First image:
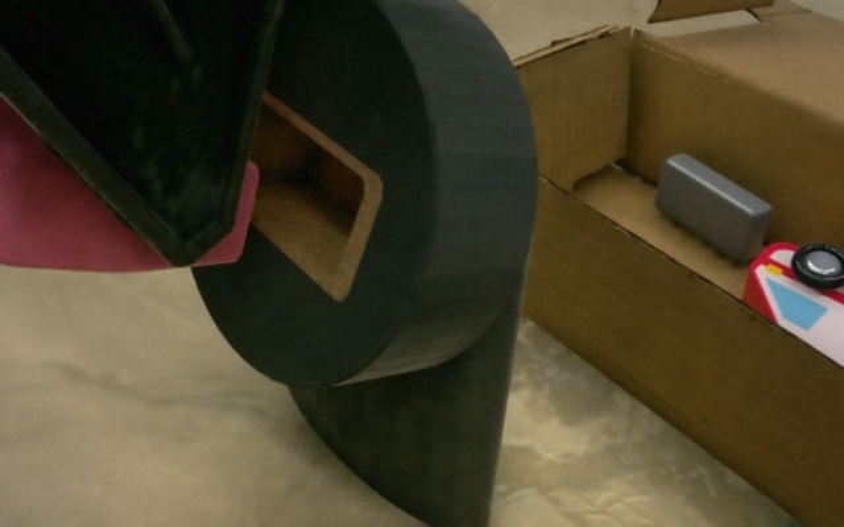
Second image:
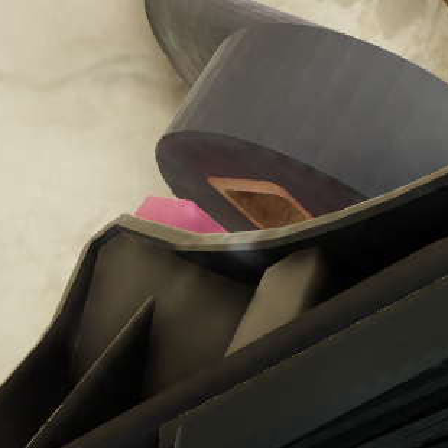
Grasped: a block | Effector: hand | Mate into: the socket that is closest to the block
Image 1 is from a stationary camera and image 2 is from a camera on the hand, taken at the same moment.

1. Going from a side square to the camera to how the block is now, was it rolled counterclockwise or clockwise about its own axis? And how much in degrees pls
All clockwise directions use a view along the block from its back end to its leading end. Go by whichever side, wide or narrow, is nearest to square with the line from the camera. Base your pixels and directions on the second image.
32° clockwise
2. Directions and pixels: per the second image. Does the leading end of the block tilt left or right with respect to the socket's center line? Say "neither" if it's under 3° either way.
neither
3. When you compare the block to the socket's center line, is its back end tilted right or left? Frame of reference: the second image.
Left
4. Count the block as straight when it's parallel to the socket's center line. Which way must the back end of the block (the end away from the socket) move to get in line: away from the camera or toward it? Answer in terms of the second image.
Toward it
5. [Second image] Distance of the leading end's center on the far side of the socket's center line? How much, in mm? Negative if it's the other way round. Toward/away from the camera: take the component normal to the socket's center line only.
-4.4
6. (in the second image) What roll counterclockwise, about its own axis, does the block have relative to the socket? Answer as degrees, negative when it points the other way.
2
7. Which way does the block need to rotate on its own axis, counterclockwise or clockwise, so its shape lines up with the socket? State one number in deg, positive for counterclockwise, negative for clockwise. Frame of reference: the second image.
-2
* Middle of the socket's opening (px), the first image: [285, 180]
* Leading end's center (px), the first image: [198, 169]
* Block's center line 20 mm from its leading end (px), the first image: [101, 171]
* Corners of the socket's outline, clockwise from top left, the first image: [242, 85], [368, 181], [333, 284], [217, 179]
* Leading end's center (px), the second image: [235, 252]
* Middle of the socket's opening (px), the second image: [310, 248]
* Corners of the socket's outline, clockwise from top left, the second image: [221, 188], [283, 194], [397, 305], [332, 290]
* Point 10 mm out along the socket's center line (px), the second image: [288, 285]
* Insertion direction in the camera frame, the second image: [0.51, -0.84, 0.20]
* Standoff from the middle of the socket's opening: 10.7 mm
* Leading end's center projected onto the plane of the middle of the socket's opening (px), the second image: [259, 211]
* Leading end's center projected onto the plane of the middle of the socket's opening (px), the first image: [243, 170]
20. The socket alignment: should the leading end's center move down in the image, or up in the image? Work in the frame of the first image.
Down
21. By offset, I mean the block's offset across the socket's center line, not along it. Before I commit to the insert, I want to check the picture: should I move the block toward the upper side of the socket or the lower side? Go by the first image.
Move it toward the lower side in the picture.
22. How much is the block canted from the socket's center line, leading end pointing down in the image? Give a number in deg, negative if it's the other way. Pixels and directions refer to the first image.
-2
